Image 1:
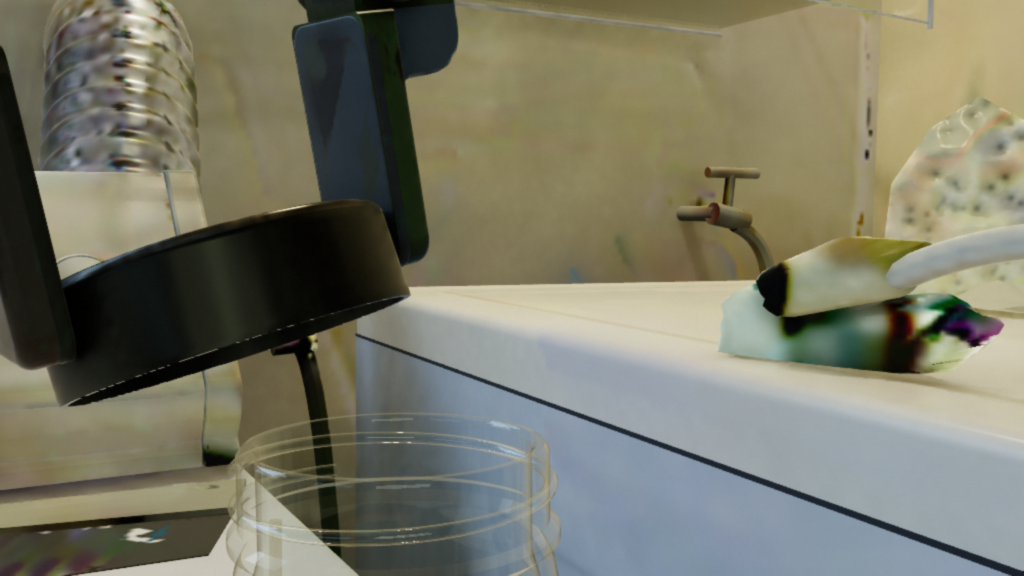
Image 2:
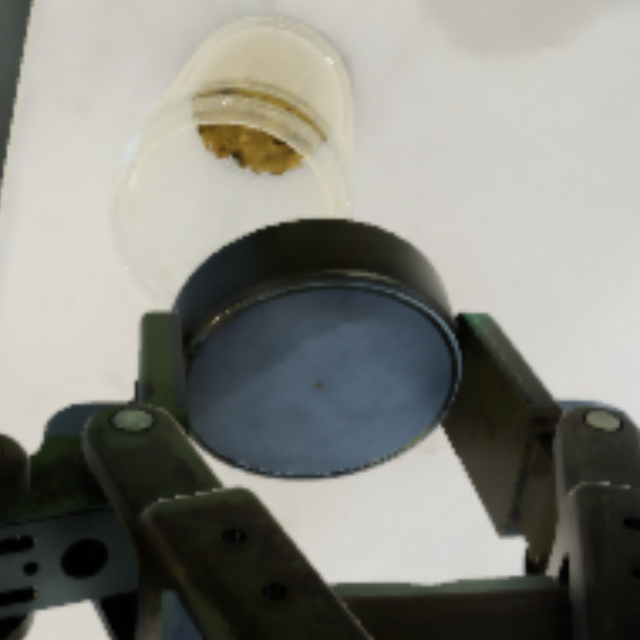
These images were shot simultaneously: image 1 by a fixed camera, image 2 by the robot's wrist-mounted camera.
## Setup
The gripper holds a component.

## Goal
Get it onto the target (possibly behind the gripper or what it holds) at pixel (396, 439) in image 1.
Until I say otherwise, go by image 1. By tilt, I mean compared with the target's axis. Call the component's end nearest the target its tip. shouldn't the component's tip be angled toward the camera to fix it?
no
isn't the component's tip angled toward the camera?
yes
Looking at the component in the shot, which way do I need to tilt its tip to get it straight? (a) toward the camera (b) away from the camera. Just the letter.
b
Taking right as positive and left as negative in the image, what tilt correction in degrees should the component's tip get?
-18°
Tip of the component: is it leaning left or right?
Right.
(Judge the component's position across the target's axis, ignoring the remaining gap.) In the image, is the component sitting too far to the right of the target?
No
